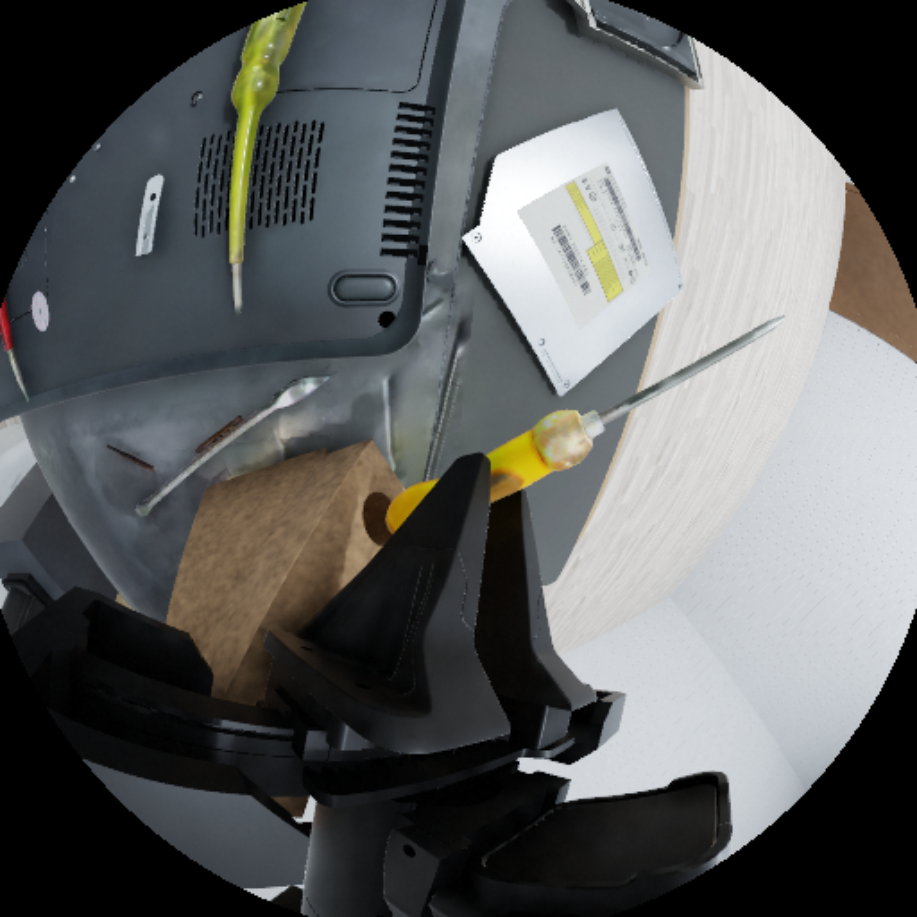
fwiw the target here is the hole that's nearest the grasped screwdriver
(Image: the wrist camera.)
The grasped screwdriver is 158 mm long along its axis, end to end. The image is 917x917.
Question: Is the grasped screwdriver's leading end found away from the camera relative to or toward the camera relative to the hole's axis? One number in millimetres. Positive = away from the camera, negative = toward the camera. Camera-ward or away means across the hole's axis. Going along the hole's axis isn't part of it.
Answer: 0.6

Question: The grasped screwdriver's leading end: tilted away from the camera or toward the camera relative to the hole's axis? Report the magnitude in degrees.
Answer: away, 7.3 degrees

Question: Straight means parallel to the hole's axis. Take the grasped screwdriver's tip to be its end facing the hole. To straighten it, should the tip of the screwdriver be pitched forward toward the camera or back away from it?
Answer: The tip should be pitched forward toward the camera.

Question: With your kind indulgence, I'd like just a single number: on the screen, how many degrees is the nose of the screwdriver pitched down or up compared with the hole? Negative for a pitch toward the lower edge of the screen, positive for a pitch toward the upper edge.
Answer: -12.8°

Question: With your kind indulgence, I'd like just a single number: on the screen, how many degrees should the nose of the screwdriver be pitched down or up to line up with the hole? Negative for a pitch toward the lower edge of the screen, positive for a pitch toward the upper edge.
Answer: +12.8°
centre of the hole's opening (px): [381, 518]
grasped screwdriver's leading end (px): [396, 524]
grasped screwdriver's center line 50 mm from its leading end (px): [500, 473]
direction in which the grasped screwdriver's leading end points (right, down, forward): [-0.77, 0.44, 0.47]
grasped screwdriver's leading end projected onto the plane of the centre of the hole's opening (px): [383, 526]
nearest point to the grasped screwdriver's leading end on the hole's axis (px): [394, 516]
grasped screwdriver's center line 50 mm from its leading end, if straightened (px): [516, 504]
